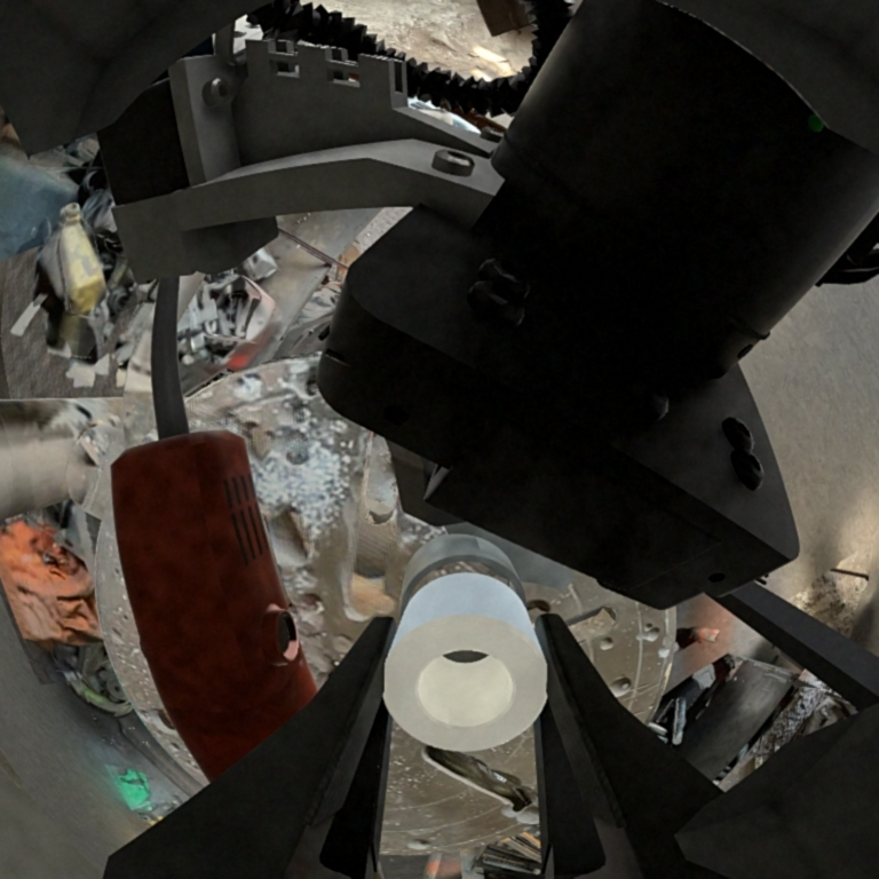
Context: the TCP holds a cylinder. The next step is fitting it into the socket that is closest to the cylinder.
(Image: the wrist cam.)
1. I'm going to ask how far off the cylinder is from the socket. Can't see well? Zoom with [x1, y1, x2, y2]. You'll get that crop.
[340, 390, 660, 710]
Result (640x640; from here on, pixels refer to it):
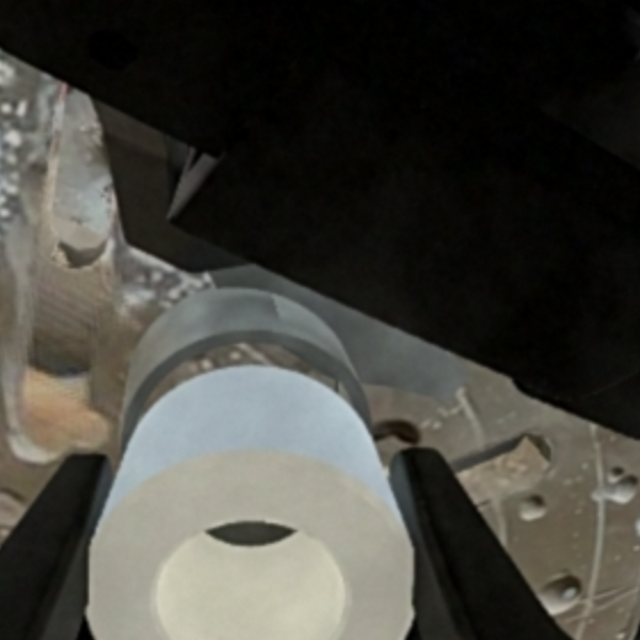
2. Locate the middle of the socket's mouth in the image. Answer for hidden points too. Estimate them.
(247, 446)
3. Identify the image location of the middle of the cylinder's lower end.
(250, 482)
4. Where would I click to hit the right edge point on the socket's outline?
(358, 427)
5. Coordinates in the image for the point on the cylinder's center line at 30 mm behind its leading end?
(250, 594)
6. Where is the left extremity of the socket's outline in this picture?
(135, 461)
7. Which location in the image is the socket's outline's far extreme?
(261, 537)
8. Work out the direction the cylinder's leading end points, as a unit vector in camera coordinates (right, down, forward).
[0.06, 0.02, 1.00]
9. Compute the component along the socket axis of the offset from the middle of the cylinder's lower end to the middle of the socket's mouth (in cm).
1.78 cm
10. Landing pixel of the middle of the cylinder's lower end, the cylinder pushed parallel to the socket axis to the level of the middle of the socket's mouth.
(242, 425)
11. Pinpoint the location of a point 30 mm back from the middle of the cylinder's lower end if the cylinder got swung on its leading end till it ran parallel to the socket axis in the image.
(271, 618)
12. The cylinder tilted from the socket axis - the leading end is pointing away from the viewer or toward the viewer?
Away
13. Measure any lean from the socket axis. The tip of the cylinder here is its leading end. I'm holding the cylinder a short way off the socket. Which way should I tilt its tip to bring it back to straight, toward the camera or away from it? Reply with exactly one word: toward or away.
toward
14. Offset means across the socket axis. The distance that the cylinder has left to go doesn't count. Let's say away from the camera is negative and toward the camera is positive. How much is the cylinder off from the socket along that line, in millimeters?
+3.8 mm
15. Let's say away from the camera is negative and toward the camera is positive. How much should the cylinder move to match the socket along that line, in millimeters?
-3.8 mm
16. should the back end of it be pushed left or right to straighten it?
right
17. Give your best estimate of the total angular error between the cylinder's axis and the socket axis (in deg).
7.6°
